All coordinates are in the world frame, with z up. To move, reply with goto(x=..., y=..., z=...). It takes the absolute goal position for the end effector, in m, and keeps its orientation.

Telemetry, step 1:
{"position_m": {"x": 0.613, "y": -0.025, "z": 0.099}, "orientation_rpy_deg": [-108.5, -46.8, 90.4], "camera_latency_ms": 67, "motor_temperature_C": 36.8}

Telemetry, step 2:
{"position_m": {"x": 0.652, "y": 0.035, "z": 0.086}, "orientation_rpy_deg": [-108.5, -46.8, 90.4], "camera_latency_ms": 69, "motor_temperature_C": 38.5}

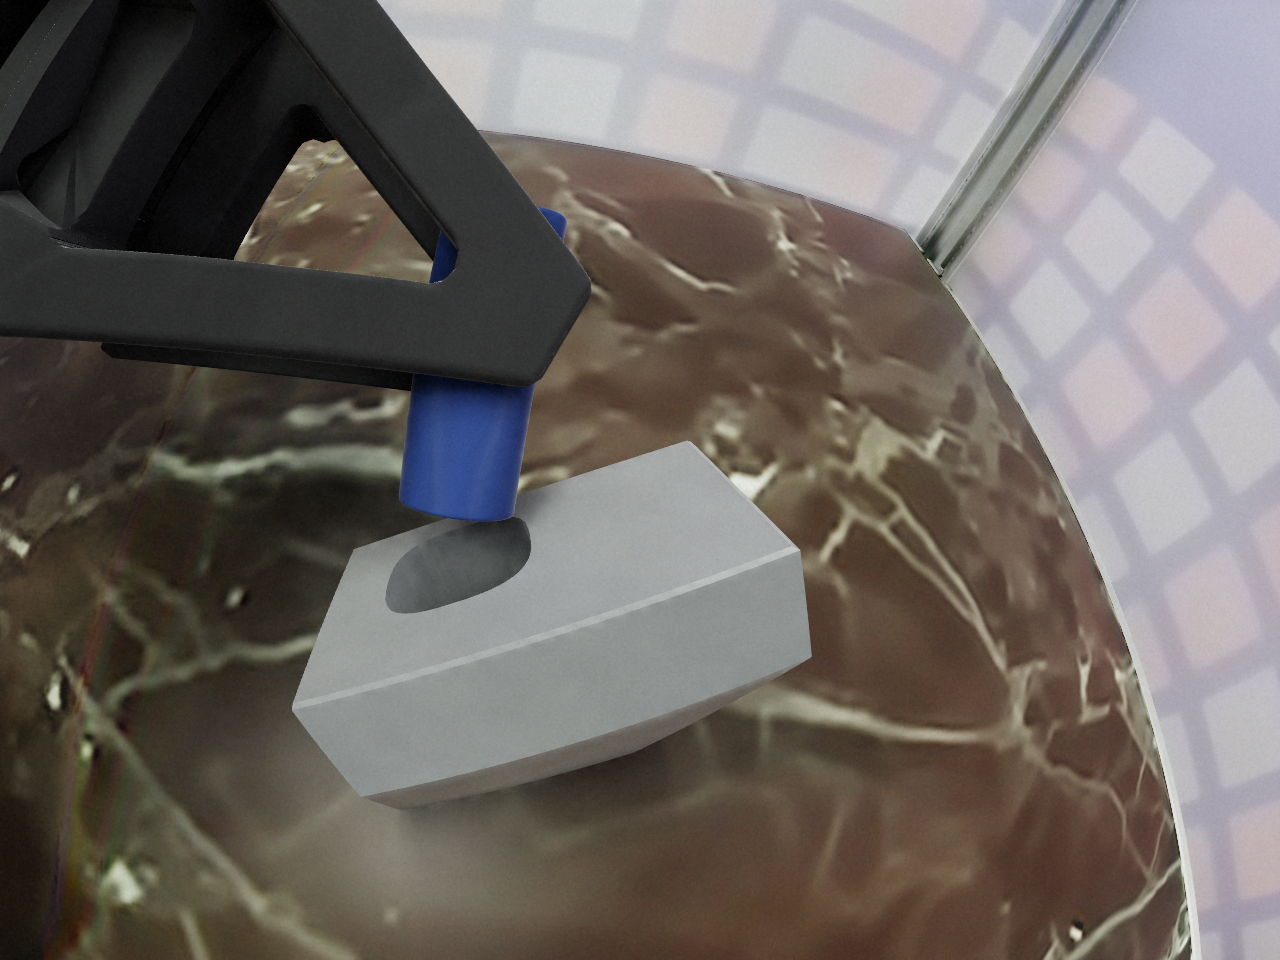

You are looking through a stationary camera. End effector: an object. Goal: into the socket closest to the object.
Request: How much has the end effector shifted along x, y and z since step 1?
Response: {"x": 0.039, "y": 0.060, "z": -0.013}
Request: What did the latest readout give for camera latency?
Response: 69 ms
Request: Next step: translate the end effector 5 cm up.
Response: goto(x=0.652, y=0.035, z=0.136)
